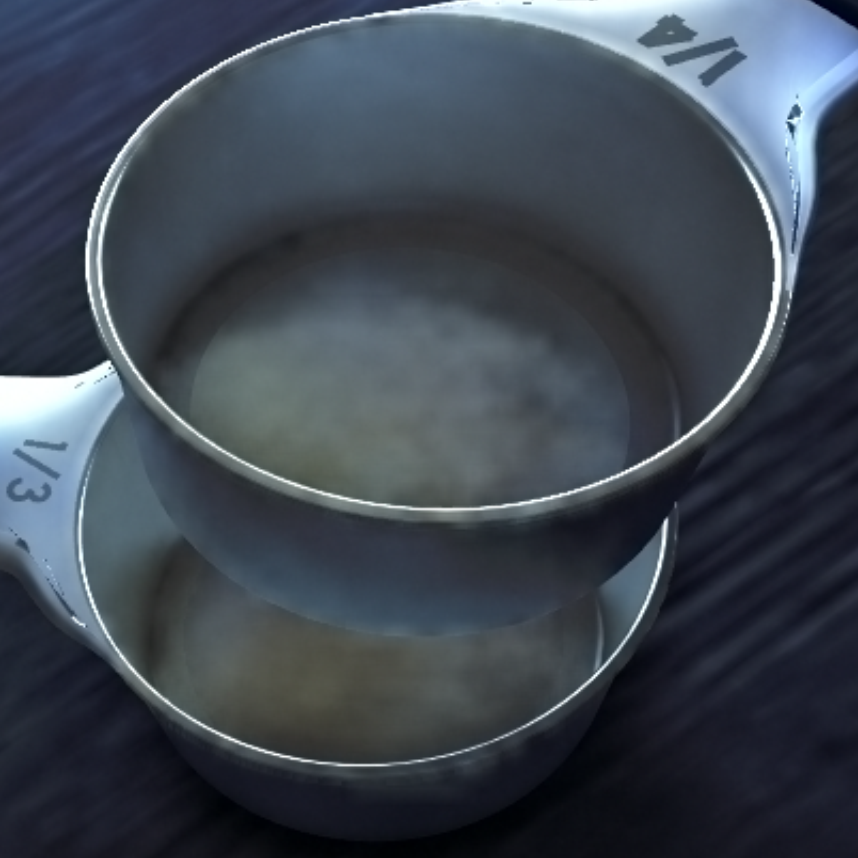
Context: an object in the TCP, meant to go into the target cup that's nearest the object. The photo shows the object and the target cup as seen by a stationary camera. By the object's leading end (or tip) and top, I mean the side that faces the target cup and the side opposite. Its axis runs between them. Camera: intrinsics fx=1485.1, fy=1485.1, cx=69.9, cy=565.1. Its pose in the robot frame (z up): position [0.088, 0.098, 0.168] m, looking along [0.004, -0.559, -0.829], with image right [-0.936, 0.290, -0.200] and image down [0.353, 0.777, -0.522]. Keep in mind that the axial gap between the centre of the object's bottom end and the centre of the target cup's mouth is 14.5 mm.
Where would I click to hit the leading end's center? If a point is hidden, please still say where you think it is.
[404, 410]
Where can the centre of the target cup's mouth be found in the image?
[359, 500]
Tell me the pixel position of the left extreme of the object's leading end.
[137, 412]
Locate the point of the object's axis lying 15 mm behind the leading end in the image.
[417, 311]
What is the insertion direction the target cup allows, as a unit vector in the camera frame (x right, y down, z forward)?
[0.20, 0.52, 0.83]
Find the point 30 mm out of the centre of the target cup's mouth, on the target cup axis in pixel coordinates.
[347, 321]
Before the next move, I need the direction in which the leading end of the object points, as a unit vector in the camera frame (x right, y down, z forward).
[0.11, 0.53, 0.84]
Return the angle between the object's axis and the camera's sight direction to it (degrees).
38
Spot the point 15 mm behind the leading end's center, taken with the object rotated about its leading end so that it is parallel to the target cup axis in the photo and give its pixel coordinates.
[402, 312]
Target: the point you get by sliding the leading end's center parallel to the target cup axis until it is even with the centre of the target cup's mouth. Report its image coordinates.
[406, 490]
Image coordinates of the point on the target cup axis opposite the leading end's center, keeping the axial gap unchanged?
[354, 420]
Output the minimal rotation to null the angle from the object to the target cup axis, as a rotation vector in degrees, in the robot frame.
[2, 5, 0]
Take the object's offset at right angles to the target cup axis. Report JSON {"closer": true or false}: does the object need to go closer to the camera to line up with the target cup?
{"closer": true}
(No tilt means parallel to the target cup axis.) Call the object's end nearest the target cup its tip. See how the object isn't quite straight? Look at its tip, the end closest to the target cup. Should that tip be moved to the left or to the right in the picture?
Right
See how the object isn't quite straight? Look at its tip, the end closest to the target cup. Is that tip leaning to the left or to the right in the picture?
Left
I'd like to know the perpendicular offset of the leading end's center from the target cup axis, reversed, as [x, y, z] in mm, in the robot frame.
[5.1, -1.0, 0.0]
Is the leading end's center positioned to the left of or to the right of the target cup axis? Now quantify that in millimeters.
5.1 mm right
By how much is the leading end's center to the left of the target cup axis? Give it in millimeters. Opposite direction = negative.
-5.1
